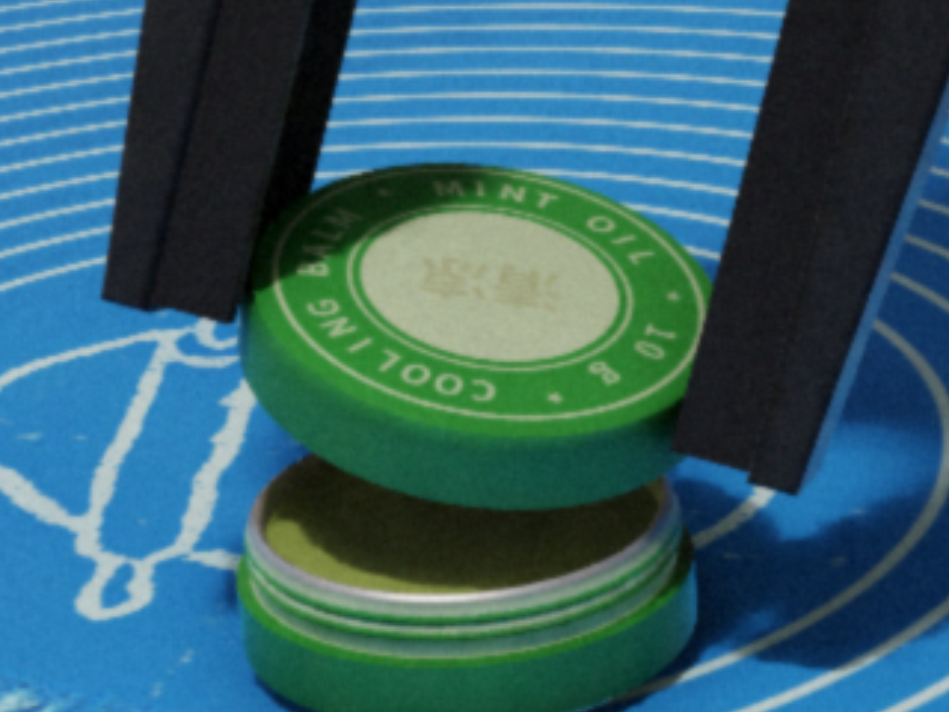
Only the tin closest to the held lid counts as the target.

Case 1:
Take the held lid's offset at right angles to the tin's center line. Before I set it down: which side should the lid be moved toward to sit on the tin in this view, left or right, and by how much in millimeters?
Left, 2.6 millimeters
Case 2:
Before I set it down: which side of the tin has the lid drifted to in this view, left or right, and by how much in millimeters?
Right, 2.6 millimeters
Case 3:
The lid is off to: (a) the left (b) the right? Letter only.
b
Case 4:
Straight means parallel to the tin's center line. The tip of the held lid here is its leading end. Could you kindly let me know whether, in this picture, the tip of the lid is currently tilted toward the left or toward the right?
The tip is tilted toward the left.
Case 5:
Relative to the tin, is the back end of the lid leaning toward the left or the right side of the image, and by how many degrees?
Toward the right side, 10 degrees
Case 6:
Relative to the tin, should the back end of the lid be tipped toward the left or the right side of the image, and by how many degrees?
Toward the left side, 10 degrees
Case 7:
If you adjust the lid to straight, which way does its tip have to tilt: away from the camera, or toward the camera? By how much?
Toward the camera, 13 degrees
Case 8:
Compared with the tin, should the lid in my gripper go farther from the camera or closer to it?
It should go closer to the camera.
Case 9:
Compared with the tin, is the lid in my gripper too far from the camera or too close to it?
It's too far from the camera.
